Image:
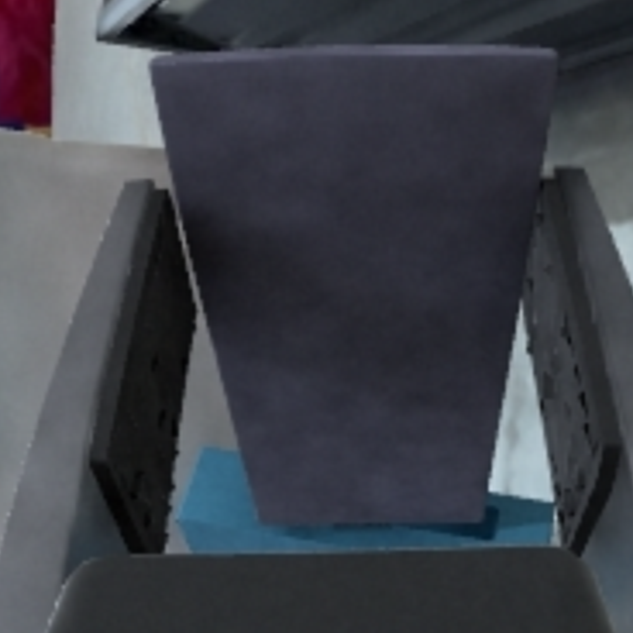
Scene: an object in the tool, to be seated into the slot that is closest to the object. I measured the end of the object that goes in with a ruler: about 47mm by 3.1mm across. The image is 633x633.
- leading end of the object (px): [370, 520]
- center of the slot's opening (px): [377, 505]
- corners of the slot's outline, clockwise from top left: [266, 470], [500, 508], [495, 542], [256, 502]
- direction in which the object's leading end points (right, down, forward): [-0.02, 0.54, 0.84]
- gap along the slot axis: 3.1 mm
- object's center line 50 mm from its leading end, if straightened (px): [363, 368]
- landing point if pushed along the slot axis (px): [370, 527]
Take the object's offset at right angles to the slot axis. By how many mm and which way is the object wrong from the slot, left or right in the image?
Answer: 1.7 mm left
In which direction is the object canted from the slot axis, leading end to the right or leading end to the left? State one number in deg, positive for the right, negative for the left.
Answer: -0.1
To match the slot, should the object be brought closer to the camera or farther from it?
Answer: Farther
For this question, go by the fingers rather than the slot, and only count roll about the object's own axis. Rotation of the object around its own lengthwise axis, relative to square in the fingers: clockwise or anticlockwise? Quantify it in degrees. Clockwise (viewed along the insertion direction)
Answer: clockwise, 0.9 deg
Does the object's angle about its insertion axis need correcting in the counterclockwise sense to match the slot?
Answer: No.
